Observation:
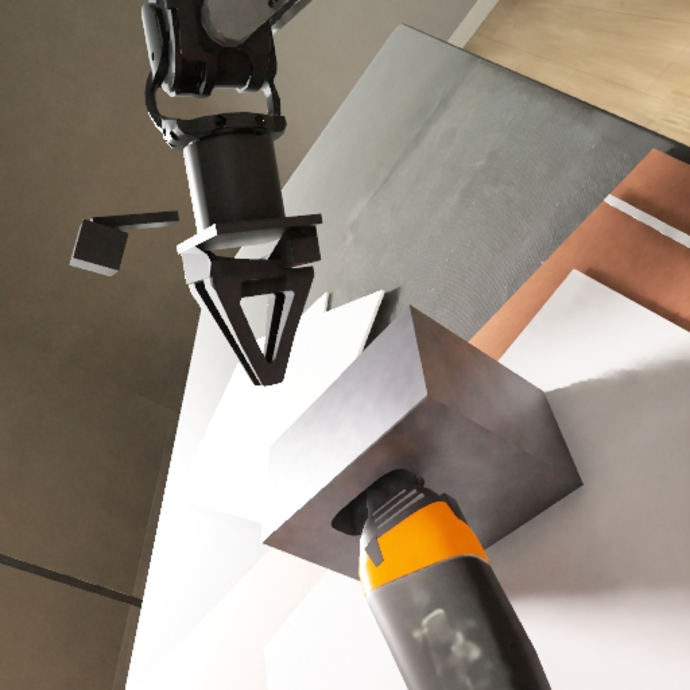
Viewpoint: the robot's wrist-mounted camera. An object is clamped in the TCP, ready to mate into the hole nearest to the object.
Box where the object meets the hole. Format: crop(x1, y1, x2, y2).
crop(200, 330, 560, 690)
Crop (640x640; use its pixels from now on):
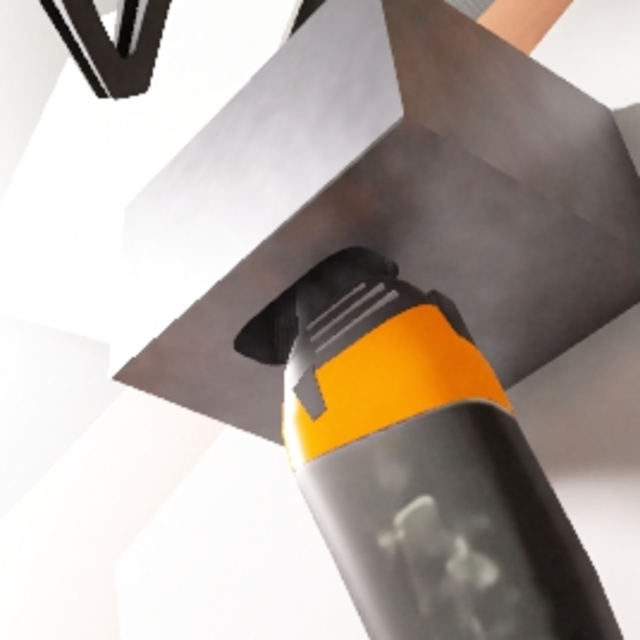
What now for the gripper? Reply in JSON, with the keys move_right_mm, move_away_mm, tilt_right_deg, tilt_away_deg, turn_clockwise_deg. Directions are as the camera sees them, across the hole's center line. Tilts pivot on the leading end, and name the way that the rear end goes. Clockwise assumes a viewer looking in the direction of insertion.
{"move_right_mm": -7.5, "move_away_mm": 6.7, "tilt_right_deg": -12, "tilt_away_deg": 2, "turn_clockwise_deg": -9}
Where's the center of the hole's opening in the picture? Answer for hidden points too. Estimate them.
(312, 308)
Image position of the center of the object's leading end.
(346, 309)
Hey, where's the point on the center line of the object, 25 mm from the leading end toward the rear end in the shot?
(385, 406)
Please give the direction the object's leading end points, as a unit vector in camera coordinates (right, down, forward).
[-0.24, -0.56, 0.79]
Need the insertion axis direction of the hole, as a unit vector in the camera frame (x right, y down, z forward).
[-0.03, -0.62, 0.79]
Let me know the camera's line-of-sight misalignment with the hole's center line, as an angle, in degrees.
53
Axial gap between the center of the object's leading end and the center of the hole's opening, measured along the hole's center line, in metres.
0.0060 m
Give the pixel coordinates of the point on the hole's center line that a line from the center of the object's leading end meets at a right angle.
(314, 331)
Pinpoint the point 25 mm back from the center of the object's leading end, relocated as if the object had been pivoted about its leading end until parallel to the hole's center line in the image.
(358, 413)
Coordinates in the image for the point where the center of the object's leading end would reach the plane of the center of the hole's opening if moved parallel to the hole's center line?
(343, 287)
